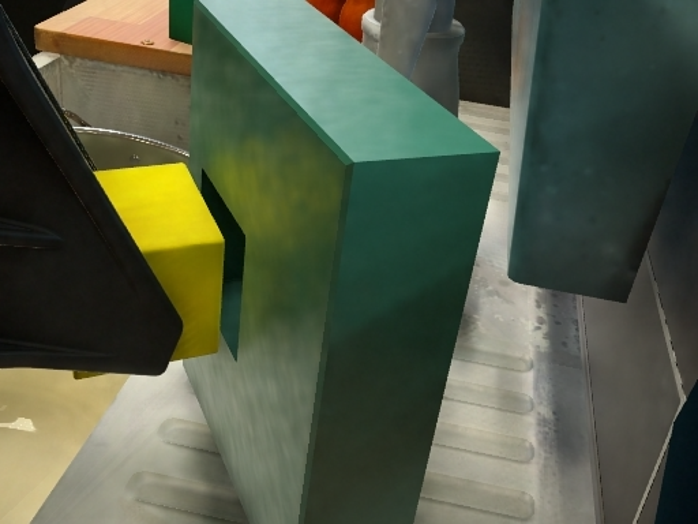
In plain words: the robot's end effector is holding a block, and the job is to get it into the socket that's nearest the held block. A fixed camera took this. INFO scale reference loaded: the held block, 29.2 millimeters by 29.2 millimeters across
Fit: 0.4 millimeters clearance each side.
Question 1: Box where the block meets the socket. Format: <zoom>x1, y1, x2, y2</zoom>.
<zoom>0, 60, 430, 490</zoom>
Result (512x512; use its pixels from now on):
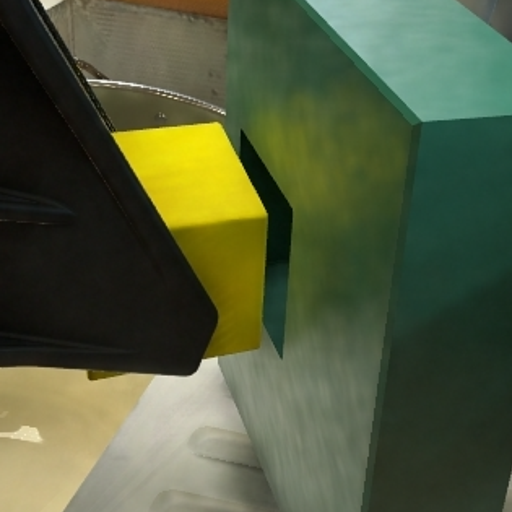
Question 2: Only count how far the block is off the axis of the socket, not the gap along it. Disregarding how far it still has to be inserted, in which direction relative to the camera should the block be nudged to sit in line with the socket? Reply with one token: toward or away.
toward
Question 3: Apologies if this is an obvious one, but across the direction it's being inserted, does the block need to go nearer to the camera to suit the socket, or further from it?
nearer
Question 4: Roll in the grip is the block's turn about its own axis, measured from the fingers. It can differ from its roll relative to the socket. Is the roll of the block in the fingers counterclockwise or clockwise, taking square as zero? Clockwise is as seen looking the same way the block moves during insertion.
clockwise
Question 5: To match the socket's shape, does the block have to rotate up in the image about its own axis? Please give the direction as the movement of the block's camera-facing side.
yes
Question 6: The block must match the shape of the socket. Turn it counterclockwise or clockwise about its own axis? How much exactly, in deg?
5.1° counterclockwise
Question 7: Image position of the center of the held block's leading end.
(240, 234)
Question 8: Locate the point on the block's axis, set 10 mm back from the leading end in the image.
(184, 242)
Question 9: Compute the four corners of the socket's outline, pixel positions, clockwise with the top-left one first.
(240, 127), (293, 209), (282, 361), (235, 268)
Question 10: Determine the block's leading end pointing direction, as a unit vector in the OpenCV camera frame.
[0.91, -0.14, 0.40]
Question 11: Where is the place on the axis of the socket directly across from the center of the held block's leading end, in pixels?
(246, 243)
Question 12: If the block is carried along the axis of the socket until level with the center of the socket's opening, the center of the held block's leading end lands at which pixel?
(255, 232)
